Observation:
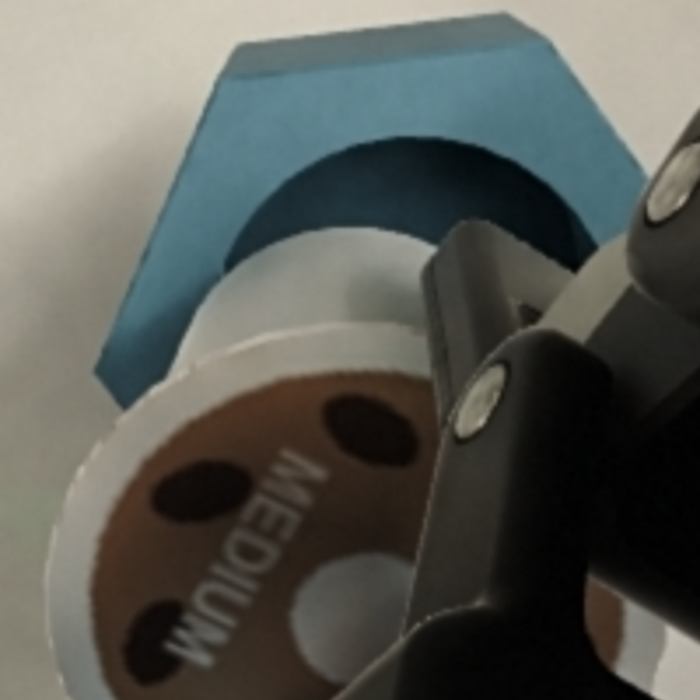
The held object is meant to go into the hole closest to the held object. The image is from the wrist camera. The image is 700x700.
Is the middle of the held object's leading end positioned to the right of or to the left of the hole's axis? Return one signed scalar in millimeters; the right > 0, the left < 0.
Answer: -7
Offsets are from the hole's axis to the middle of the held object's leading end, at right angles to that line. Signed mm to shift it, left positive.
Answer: -7 mm
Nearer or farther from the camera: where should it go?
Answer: nearer
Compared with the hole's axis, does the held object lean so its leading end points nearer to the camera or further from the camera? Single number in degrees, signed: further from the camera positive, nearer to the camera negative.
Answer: -8
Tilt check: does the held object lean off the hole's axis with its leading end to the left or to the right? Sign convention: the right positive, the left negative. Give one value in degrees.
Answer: 1
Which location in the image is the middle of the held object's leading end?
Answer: (351, 382)
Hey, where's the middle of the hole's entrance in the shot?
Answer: (414, 337)
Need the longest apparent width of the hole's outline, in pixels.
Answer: 408 px
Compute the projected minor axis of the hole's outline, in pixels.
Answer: 391 px
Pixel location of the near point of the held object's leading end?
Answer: (328, 223)
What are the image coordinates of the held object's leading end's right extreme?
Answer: (521, 362)
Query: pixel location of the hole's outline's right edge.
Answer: (617, 311)
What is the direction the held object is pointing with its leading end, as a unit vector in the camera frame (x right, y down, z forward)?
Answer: [0.01, -0.30, 0.95]
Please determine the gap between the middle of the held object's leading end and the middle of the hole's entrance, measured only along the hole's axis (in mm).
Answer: 4 mm
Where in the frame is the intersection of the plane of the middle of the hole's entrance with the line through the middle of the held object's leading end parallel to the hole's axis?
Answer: (350, 372)
